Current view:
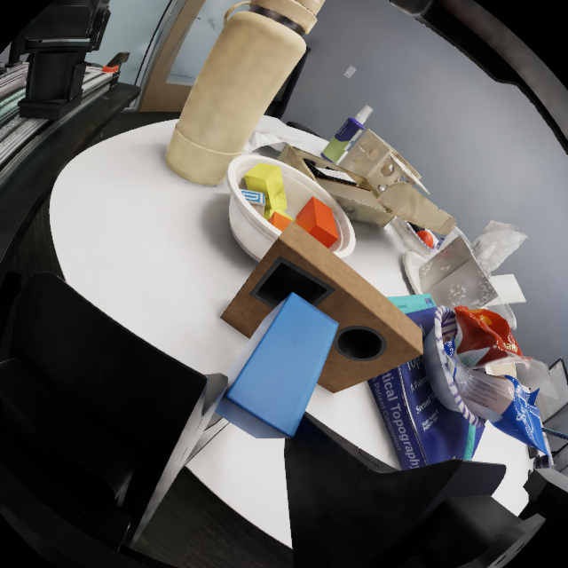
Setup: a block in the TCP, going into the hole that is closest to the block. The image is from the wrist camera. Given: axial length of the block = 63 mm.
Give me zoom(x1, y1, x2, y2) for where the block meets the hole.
zoom(150, 230, 390, 470)
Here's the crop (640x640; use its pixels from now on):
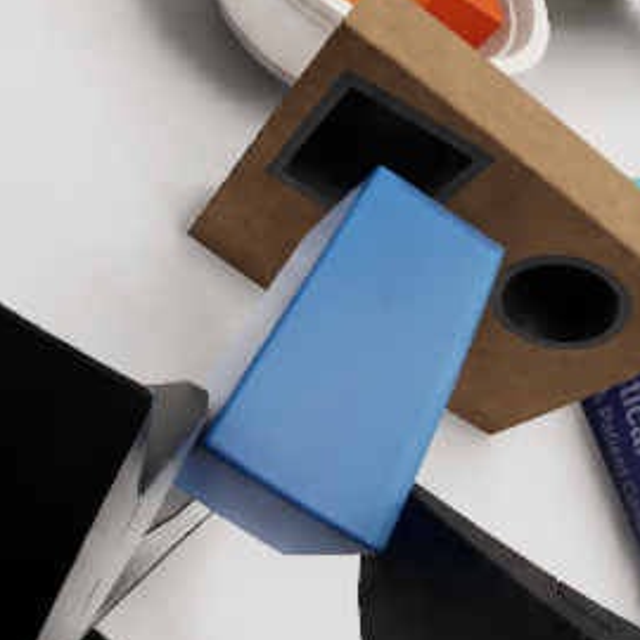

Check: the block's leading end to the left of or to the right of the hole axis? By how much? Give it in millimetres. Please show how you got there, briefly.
Leading end at (398, 241), hole at (371, 165)
Gap along the axis ≈ 20.1 mm
Pushed straight in, it lands at (424, 179)
Its miss has a component of 54.0 px right
Scale that way ≈ 4.4 px/mm
Offset = 54.0 / 4.4 = 12.3 mm
=> 12.3 mm right
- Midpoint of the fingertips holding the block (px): (275, 462)
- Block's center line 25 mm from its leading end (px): (347, 332)
